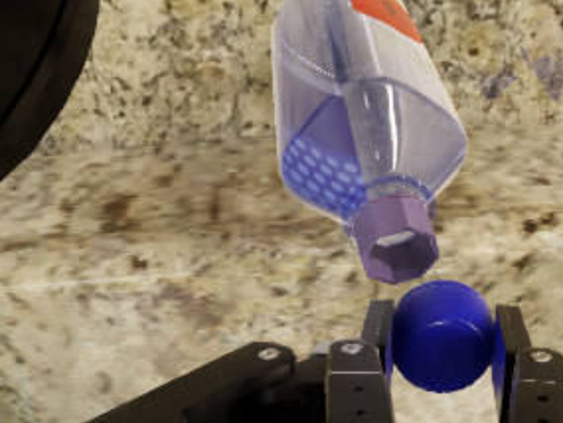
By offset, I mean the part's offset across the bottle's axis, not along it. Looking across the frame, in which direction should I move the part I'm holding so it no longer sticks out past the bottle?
To the left.
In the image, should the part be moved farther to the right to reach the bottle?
No
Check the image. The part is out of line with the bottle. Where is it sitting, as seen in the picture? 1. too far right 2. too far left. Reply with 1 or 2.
1
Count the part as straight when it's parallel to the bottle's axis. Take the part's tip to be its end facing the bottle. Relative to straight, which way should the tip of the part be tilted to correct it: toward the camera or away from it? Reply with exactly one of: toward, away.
toward
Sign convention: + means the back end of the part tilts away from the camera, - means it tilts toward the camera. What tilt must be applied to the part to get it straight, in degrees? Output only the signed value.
+24
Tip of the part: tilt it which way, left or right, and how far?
9° to the left
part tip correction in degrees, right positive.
-9
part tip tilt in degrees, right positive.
9
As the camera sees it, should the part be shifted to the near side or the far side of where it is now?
the near side
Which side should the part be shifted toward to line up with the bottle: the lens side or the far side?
the lens side
